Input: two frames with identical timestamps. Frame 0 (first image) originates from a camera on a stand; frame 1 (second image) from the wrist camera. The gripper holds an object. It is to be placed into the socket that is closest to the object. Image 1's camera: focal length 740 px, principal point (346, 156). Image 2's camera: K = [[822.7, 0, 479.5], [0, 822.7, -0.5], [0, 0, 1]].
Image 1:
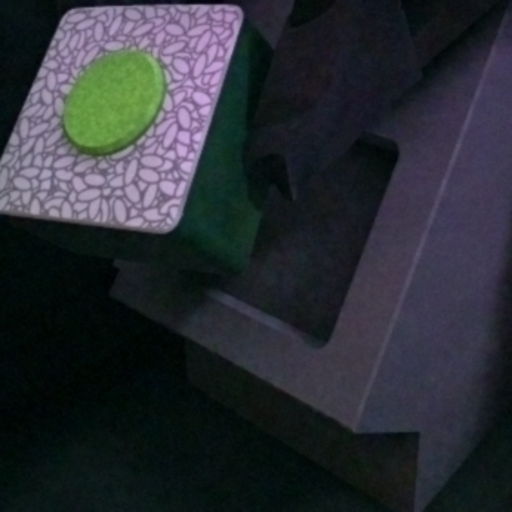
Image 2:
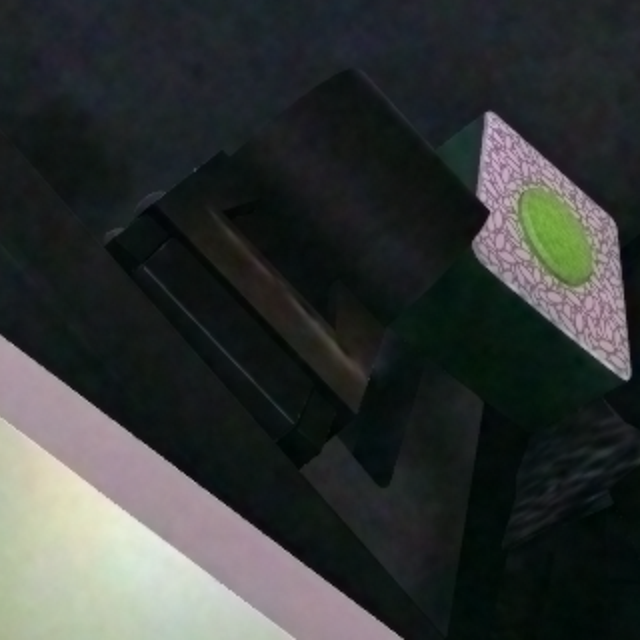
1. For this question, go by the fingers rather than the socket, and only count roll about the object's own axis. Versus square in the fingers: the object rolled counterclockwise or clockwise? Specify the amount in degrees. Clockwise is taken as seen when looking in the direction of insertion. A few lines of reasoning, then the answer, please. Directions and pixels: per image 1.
Across its leading end, its midline runs from (151, 265) to (214, 71)
Square in the fingers, that would run from (128, 257) to (237, 74)
So it's rolled about 16° counterclockwise
Final answer: 16° counterclockwise
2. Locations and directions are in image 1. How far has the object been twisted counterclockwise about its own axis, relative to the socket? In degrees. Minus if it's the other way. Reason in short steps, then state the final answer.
Across its leading end, its midline runs from (151, 265) to (214, 71)
Matched to the socket, that would run from (131, 259) to (234, 73)
So it's rolled about 14° counterclockwise
Final answer: 14
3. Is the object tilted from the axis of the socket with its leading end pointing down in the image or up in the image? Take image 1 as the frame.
down
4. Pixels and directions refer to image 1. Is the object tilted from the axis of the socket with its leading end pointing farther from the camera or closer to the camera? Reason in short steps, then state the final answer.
If it were straight, the object would be seen about 46° from end-on
It's seen about 41° from end-on
Its back end leans 46 - 41 = 5° closer to the camera, so its leading end points farther from the camera
Final answer: farther
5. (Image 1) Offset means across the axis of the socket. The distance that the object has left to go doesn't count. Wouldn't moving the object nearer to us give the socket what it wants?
Yes
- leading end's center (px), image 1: (184, 163)
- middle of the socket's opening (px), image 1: (282, 214)
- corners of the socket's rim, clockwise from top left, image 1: (247, 98), (405, 140), (324, 353), (174, 278)
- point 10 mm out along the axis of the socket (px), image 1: (252, 201)
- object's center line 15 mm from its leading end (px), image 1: (135, 124)
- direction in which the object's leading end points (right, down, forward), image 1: [0.35, 0.42, 0.84]
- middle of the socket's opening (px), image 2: (346, 329)
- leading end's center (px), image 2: (468, 293)
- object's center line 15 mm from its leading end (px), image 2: (528, 253)
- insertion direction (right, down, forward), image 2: [-0.80, 0.56, 0.21]
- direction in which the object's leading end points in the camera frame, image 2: [-0.71, 0.60, 0.37]
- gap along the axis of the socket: 25.0 mm
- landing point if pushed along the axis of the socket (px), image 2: (361, 357)
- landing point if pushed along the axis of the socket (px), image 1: (266, 198)
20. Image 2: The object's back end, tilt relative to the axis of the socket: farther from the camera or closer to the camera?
closer
